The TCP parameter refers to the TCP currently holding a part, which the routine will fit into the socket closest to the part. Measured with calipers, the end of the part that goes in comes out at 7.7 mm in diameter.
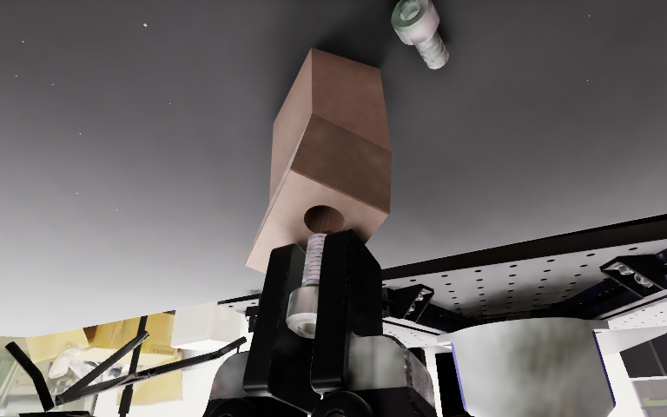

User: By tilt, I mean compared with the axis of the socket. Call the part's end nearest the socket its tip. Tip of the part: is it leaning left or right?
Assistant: Left.

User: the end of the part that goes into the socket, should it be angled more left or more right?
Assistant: right

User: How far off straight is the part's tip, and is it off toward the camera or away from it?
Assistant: 7°, toward the camera

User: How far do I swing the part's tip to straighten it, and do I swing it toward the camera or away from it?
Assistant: 7°, away from the camera

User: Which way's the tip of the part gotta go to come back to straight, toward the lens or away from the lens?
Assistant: Away

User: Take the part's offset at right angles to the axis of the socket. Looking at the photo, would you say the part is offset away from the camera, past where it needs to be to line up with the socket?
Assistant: Yes
